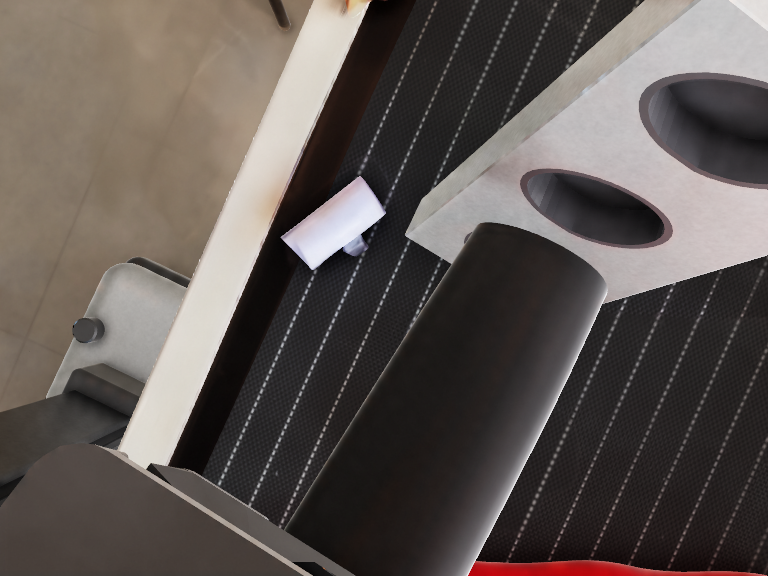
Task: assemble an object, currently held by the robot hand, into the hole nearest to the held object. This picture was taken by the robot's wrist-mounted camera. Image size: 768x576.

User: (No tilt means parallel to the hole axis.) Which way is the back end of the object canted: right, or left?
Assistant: It's canted left.
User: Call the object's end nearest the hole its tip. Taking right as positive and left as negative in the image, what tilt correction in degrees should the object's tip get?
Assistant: -7°
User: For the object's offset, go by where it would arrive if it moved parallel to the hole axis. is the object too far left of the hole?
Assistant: yes
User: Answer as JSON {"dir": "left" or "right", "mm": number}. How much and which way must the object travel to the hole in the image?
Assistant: {"dir": "right", "mm": 9.8}
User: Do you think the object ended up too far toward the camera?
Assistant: Yes
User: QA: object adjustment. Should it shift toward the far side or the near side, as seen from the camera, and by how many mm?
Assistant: Far side, 3.4 mm
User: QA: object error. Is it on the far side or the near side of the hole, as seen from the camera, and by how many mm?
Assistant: Near side, 3.4 mm
